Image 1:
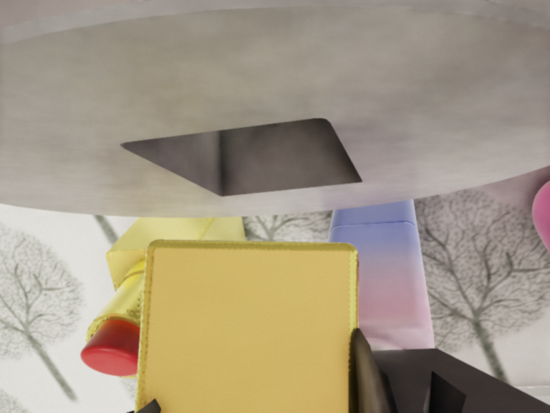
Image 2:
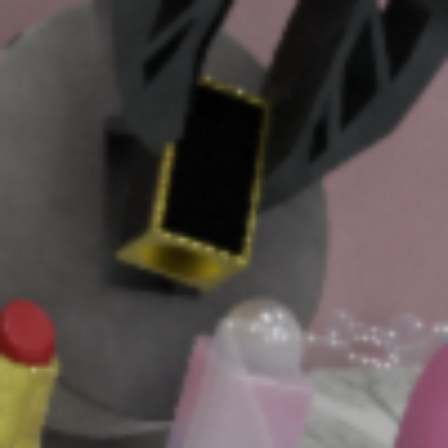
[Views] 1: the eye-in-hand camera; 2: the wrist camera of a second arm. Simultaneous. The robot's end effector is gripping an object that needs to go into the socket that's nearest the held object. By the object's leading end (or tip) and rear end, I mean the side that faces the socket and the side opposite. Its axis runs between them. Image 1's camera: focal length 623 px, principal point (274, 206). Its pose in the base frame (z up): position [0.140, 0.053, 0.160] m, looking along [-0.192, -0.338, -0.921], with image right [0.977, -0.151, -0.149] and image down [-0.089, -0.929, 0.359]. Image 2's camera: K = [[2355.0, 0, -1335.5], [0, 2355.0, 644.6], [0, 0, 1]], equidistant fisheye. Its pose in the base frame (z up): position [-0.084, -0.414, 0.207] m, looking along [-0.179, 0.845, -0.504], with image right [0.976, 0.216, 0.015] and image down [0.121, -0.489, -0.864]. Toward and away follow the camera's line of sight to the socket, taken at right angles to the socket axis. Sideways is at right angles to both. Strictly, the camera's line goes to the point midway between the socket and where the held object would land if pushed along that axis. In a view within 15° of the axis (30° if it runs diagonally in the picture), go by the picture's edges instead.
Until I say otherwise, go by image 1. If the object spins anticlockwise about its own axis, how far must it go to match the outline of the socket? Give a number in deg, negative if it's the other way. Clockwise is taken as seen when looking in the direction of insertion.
12
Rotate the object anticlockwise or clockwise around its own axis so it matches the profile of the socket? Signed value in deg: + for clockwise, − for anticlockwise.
-12
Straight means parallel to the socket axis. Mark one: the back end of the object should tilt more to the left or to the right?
right
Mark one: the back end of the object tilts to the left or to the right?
left
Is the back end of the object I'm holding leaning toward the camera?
Yes.
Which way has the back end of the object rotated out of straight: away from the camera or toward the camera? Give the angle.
Toward the camera, 3°
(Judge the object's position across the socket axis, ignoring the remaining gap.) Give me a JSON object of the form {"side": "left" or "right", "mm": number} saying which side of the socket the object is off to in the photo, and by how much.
{"side": "left", "mm": 1}
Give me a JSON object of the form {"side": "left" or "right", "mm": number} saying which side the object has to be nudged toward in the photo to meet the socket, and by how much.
{"side": "right", "mm": 1}
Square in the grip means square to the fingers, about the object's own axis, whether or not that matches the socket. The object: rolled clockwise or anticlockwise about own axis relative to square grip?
anticlockwise
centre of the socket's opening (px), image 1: (261, 166)
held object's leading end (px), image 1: (260, 261)
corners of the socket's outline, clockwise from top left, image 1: (114, 143), (326, 116), (363, 182), (221, 196)
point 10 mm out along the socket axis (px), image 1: (265, 244)
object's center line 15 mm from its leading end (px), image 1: (256, 386)
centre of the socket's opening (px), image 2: (153, 206)
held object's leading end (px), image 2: (174, 194)
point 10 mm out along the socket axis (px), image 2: (173, 197)
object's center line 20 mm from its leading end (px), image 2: (211, 166)
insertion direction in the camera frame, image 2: [0.18, 0.00, 0.98]
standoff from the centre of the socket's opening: 12 mm
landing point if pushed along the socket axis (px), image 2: (150, 205)
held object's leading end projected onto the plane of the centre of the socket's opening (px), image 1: (255, 166)
